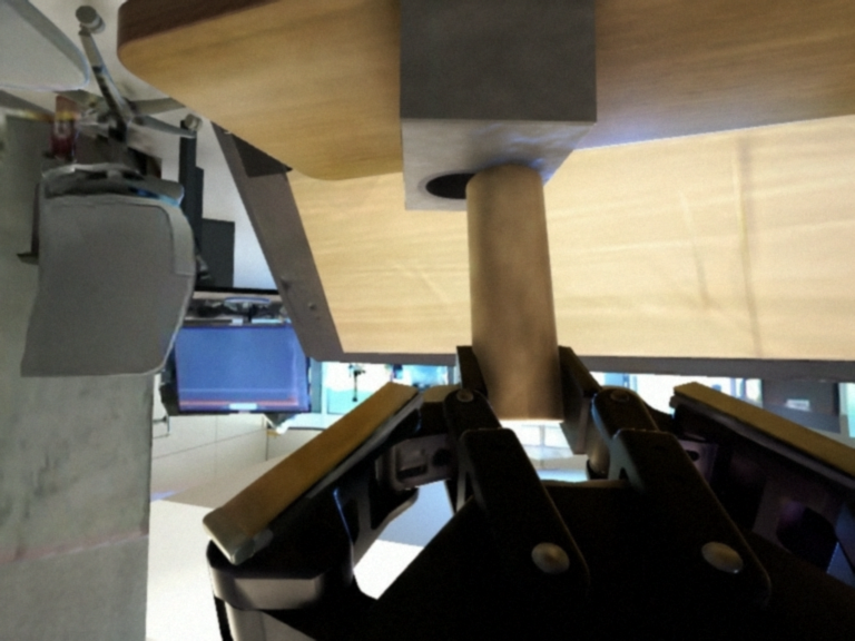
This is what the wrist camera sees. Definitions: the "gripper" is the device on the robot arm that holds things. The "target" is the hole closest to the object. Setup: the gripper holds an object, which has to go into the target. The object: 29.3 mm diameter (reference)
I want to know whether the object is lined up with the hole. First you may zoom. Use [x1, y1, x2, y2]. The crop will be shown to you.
[300, 70, 750, 520]
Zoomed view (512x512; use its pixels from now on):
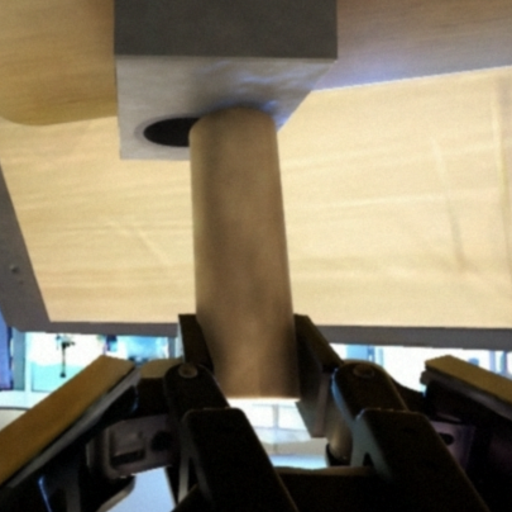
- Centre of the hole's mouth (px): [185, 133]
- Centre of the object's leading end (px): [232, 131]
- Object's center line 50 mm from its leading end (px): [241, 271]
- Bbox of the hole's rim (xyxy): [143, 117, 228, 147]
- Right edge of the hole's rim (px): [228, 131]
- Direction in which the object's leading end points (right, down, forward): [-0.01, -0.96, 0.28]
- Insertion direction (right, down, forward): [0.00, -1.00, 0.05]
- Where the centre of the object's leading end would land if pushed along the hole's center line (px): [231, 122]
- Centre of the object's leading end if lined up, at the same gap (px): [185, 142]
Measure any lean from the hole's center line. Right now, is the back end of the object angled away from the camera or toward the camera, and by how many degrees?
Toward the camera, 13 degrees
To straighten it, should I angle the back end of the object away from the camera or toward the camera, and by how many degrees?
Away from the camera, 13 degrees
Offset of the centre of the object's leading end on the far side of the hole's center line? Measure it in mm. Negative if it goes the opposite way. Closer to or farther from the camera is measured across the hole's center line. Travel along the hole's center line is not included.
-8.8
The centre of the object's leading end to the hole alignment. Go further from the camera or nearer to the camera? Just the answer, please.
Further
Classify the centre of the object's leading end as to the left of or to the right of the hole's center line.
Right
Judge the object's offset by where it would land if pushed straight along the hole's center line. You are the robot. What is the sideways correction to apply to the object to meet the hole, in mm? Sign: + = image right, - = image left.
-16.2 mm
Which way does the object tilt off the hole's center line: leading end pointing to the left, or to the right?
Left
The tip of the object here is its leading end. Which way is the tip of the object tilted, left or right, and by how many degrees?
Left, 2 degrees
